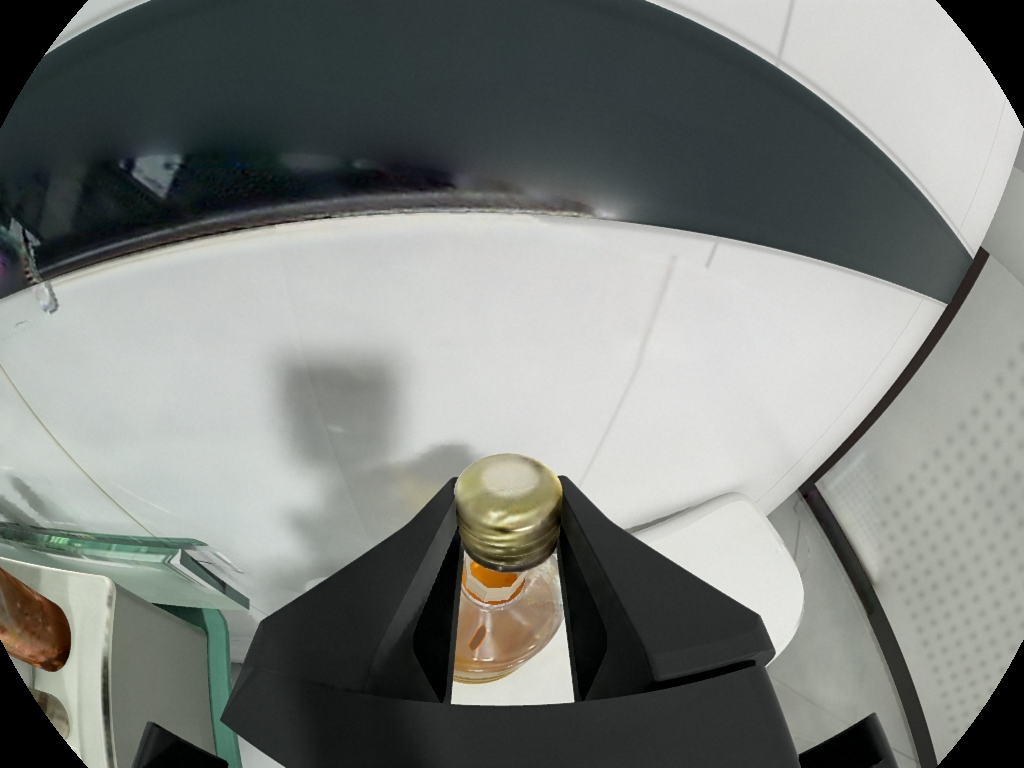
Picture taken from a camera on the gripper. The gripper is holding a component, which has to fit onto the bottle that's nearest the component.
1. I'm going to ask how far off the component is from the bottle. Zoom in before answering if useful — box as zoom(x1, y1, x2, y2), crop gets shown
zoom(410, 470, 600, 660)
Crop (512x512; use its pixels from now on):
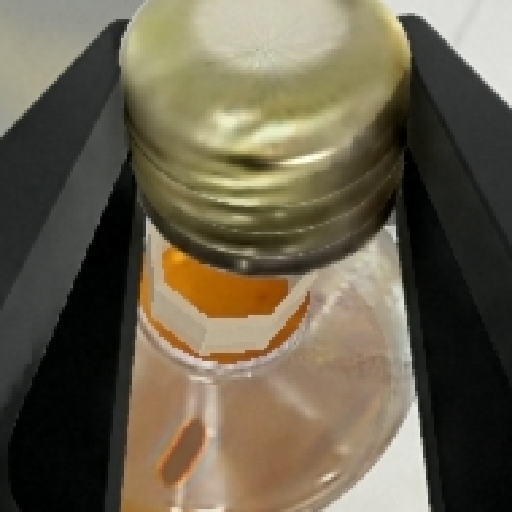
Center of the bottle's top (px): (233, 251)
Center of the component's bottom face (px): (268, 162)
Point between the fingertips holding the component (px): (267, 60)
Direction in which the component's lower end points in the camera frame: [-0.01, 0.83, 0.55]
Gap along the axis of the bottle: 34.1 mm
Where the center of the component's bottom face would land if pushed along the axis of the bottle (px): (235, 263)

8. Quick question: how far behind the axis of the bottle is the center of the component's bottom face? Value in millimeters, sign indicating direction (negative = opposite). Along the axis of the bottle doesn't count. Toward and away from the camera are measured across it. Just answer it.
-1.5

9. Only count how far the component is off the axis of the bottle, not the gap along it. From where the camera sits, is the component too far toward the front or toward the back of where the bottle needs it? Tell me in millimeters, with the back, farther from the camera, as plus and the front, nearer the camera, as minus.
-1.5 mm

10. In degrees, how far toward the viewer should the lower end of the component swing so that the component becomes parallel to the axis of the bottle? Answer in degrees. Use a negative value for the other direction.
-9

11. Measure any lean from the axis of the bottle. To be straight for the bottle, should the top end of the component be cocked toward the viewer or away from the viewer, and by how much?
Toward the viewer, 9°

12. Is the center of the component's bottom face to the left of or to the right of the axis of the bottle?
Right

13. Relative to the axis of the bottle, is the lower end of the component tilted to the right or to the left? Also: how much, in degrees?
Right, 10°

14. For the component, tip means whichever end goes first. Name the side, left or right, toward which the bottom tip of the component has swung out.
right
